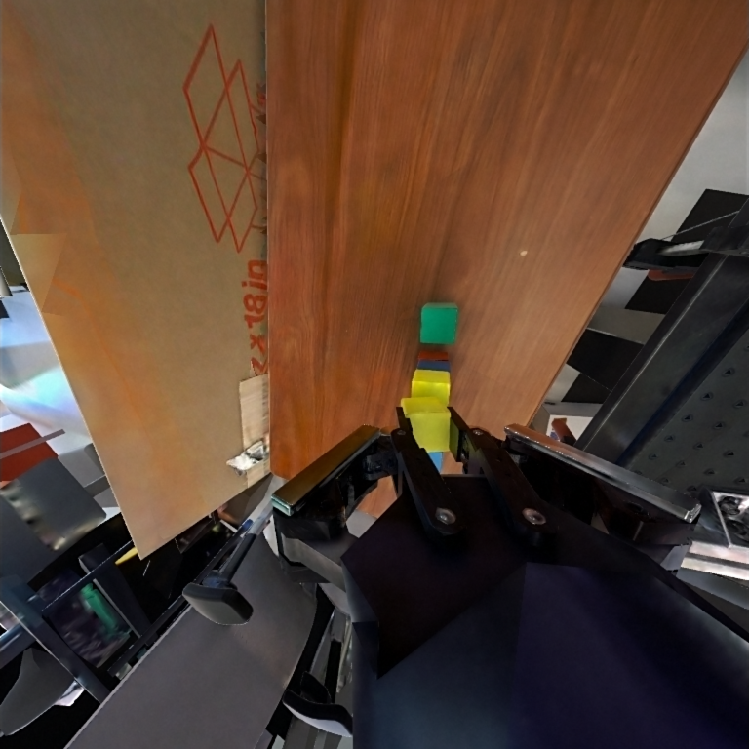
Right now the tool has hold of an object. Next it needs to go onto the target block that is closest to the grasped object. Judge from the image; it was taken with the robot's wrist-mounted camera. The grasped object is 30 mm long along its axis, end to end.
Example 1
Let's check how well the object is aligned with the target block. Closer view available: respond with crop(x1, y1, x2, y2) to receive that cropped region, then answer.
crop(330, 340, 470, 480)
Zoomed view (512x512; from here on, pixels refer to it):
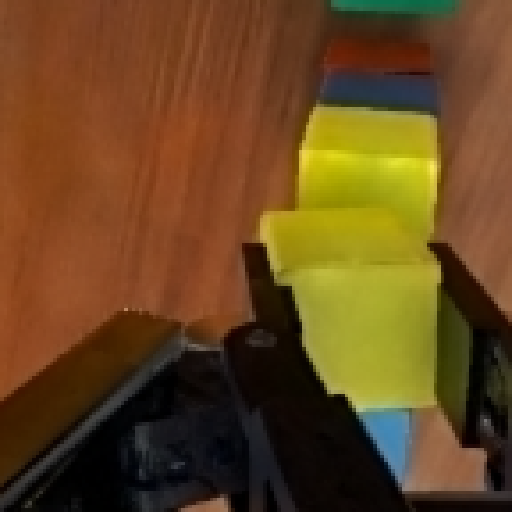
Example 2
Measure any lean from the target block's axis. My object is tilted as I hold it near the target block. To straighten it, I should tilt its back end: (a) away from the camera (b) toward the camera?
a
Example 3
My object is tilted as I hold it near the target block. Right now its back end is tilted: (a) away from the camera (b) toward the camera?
b
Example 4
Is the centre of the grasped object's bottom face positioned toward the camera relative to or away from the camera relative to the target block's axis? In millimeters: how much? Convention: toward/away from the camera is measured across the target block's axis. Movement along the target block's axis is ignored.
6 mm toward
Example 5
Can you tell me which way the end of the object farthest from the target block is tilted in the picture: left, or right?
Right
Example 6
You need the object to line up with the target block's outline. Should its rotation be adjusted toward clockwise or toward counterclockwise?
It should be adjusted toward clockwise.
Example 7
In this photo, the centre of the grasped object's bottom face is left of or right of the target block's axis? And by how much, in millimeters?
6 mm left
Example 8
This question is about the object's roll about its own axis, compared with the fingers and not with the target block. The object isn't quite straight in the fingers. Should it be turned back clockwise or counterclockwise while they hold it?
It should be turned back clockwise, 3 degrees.
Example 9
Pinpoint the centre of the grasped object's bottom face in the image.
[330, 271]
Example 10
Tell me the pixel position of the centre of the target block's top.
[357, 281]
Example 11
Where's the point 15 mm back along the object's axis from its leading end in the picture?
[344, 302]
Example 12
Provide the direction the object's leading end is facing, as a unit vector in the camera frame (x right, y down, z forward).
[0.01, -0.22, 0.97]
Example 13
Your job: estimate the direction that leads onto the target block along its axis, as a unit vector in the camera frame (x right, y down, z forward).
[0.28, -0.35, 0.89]
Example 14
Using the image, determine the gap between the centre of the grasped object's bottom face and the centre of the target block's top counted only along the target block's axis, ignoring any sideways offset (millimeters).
8
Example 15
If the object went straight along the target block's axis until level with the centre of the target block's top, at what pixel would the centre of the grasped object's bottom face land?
[333, 254]
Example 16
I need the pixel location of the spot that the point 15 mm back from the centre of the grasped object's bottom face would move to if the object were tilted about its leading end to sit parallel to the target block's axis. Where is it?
[323, 311]
